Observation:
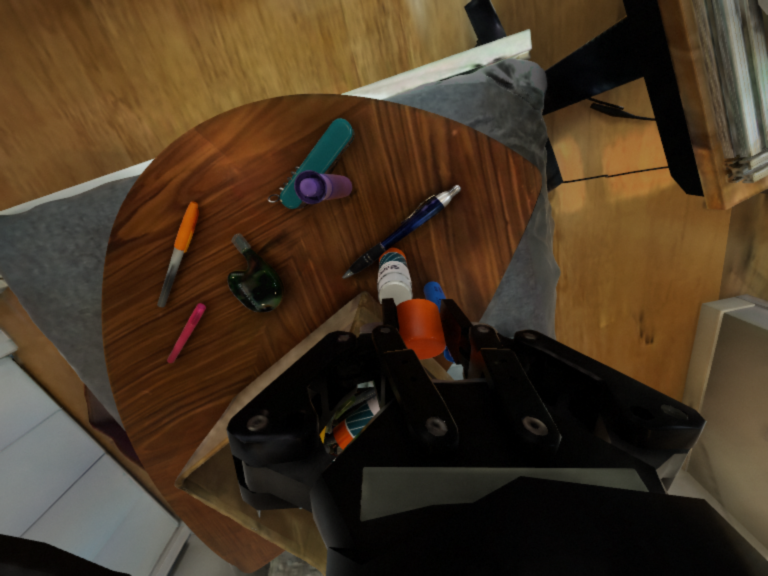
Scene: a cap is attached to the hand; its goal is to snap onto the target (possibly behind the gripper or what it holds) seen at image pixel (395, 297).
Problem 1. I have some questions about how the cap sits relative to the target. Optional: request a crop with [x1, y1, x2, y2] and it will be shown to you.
[380, 270, 500, 390]
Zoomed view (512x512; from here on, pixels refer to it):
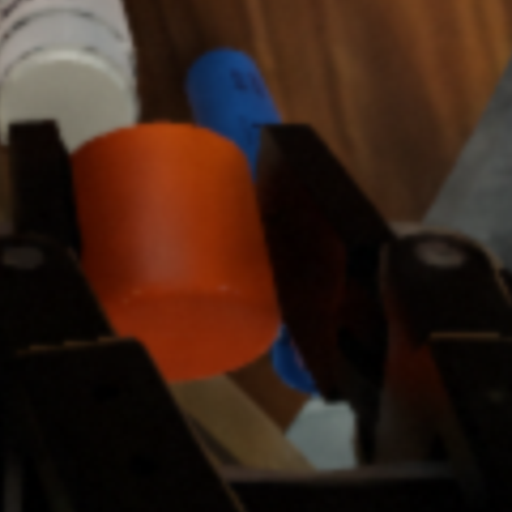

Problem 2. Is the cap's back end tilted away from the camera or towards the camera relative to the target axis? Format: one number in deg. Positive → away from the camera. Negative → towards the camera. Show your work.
If it were straight, the cap would be seen about 26° from end-on
It's seen about 56° from end-on
Its back end leans 56 - 26 = 30° away from the camera, so its leading end points towards the camera
Answer: 30

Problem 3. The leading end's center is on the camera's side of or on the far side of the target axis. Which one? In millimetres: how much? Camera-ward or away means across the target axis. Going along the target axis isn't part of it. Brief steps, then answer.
Leading end at (151, 179), target at (66, 117)
Gap along the axis ≈ 29.2 mm
Pushed straight on, it lands at (136, 101)
Its miss has a component of 7.4 px towards the camera
Scale that way ≈ 5.58 px/mm
Offset = 7.4 / 5.58 = 1.3 mm
Answer: camera's side, 1.3 mm

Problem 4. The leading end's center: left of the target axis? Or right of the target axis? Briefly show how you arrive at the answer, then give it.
Leading end at (151, 179), target at (66, 117)
Gap along the axis ≈ 29.2 mm
Pushed straight on, it lands at (136, 101)
Its miss has a component of 71.2 px right
Scale that way ≈ 6.05 px/mm
Offset = 71.2 / 6.05 = 11.8 mm
Answer: right

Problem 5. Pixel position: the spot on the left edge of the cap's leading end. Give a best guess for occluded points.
(54, 188)

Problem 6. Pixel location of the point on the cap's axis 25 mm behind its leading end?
(171, 339)

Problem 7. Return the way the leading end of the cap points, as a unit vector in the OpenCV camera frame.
[-0.03, -0.78, 0.63]

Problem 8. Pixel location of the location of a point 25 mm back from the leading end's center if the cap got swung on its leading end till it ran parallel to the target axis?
(169, 268)

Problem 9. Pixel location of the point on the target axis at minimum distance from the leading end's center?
(70, 196)

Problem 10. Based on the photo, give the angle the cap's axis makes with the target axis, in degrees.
30°
